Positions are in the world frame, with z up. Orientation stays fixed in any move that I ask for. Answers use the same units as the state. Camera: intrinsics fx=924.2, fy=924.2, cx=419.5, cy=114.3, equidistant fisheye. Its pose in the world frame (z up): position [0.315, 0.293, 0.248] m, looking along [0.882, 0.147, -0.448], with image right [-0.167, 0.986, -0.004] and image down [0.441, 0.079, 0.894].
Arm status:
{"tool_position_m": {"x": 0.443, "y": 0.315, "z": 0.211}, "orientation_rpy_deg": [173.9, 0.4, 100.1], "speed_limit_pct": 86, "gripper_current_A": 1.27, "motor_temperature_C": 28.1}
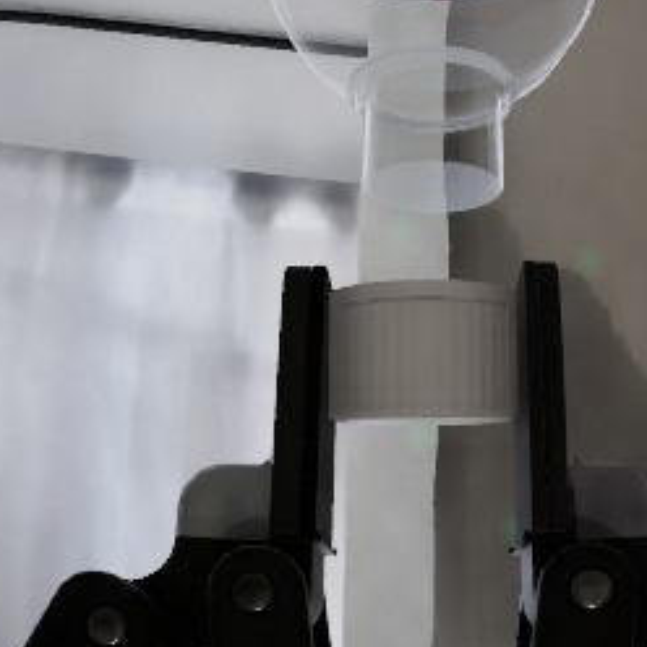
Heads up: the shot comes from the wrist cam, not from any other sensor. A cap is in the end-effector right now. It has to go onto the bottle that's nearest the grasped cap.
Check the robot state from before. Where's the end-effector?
{"x": 0.443, "y": 0.315, "z": 0.211}
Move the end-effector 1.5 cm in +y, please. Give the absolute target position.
{"x": 0.443, "y": 0.330, "z": 0.211}
